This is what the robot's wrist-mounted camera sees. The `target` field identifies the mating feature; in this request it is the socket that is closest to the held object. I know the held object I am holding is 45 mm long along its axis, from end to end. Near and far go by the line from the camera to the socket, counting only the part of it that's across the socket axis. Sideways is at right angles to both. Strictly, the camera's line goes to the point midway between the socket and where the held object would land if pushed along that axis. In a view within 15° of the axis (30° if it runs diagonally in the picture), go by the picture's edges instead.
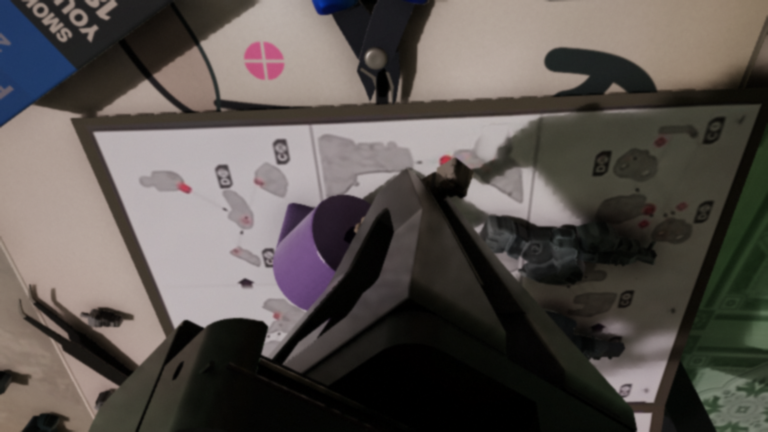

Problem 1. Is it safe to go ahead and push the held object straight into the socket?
Not yet. Tilt the held object's rear end 6° up in the image, pivoting on its leading end. Shift the held object 3 mm farther from the camera. Then slide it straight in.

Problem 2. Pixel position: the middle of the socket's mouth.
[355, 237]

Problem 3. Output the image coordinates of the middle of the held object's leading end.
[364, 229]

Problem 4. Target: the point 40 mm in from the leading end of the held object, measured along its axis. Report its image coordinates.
[449, 179]

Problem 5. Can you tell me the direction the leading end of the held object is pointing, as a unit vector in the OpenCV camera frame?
[-0.60, 0.35, 0.73]

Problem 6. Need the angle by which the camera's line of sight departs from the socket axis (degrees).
40°

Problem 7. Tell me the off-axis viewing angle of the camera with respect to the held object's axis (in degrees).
41°

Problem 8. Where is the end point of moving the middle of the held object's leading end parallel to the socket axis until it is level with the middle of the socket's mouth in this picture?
[349, 240]
